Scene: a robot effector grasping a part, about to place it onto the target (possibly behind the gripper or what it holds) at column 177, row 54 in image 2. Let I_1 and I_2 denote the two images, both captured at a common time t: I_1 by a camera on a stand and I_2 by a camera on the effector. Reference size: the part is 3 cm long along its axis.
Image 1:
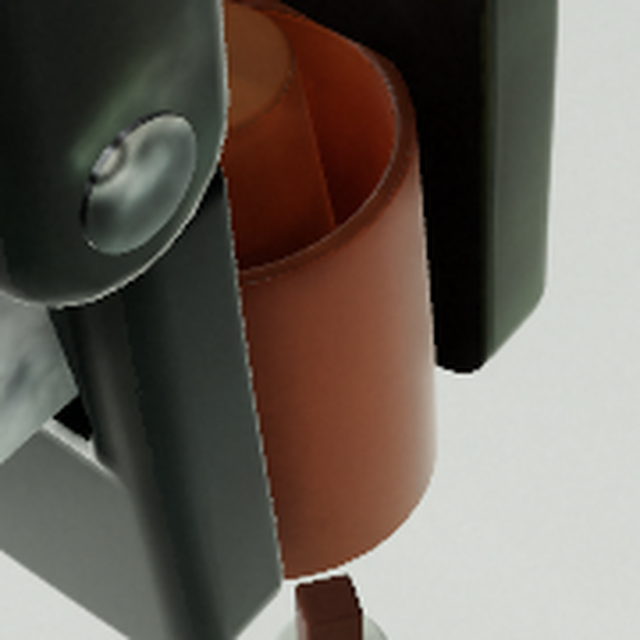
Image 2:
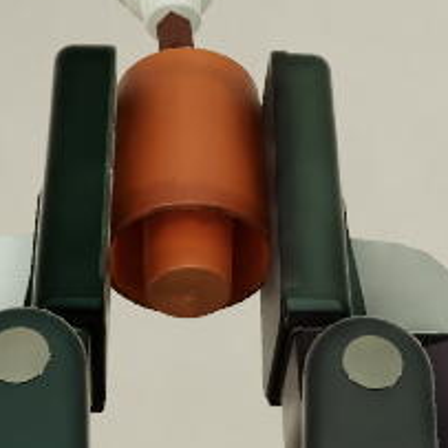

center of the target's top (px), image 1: (329, 598)
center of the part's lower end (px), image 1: (280, 451)
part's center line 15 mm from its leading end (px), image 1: (242, 280)
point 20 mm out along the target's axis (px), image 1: (324, 386)
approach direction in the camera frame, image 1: [-0.09, 0.59, 0.81]
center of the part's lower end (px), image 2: (186, 100)
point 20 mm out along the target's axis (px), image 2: (192, 168)
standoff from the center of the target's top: 12 mm
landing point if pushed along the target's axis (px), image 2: (178, 36)
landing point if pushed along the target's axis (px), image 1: (285, 570)
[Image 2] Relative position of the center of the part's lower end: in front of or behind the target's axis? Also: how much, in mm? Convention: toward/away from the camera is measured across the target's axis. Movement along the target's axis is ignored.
in front, 3 mm
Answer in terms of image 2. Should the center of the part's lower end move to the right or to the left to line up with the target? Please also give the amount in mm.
0 mm
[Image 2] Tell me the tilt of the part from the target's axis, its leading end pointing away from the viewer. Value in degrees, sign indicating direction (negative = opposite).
4
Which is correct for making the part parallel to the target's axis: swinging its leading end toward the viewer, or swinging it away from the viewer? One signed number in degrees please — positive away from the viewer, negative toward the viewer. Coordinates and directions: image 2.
-4
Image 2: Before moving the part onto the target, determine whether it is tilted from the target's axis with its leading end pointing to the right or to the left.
right
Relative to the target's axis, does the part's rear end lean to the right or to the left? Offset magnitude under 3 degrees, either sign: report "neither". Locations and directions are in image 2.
left
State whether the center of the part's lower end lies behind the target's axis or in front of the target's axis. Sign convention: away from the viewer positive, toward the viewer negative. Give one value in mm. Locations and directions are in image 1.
2
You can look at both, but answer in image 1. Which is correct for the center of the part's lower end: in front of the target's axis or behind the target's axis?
behind
